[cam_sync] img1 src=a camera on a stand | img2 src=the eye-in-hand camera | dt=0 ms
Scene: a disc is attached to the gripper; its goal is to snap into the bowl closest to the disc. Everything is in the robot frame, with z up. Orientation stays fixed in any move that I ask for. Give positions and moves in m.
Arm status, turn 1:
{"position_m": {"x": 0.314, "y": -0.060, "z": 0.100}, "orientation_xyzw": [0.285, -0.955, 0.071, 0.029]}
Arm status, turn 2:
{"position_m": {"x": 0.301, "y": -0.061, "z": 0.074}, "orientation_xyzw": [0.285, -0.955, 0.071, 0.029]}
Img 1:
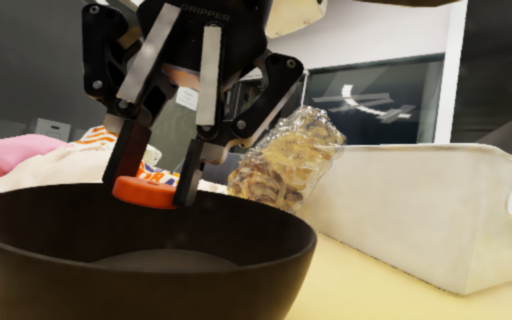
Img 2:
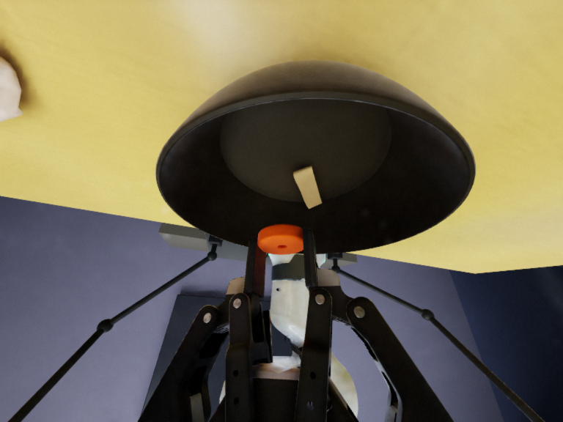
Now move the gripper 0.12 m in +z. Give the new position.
{"x": 0.301, "y": -0.061, "z": 0.194}

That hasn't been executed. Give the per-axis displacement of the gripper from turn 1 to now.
{"x": -0.013, "y": -0.001, "z": -0.026}
